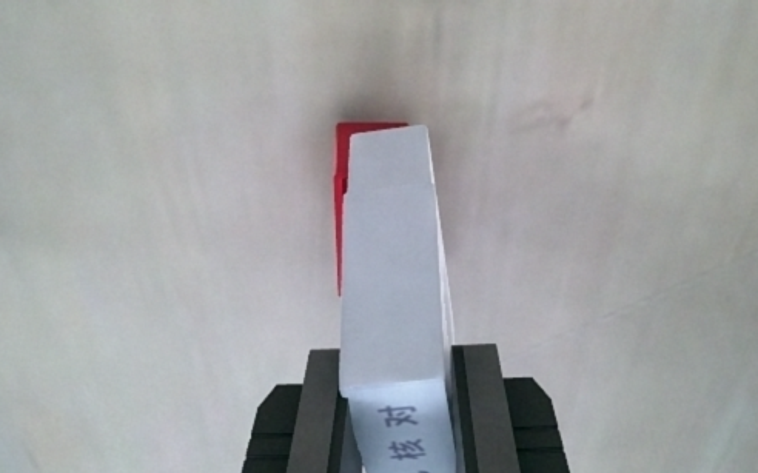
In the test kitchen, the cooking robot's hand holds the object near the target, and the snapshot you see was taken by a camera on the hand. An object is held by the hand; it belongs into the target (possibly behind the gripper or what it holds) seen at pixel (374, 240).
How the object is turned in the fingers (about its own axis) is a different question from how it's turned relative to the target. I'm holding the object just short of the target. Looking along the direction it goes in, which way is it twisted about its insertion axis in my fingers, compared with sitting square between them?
Counterclockwise

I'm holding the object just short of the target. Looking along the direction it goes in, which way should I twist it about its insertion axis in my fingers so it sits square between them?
Clockwise

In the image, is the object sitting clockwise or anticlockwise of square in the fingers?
anticlockwise

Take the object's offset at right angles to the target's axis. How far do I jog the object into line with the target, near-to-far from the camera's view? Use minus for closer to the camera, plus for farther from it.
+17.6 mm

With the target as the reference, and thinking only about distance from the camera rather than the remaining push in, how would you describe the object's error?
Closer to the camera than the target

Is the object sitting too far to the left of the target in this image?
No

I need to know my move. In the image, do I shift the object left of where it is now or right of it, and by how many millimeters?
Left of it, 6.1 mm

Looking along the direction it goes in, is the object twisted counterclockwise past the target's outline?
Yes.

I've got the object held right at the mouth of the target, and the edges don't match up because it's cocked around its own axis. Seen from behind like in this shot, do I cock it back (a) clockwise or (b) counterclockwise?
a

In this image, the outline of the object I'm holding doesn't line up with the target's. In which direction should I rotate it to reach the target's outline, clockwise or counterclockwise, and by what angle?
Clockwise, 10°.
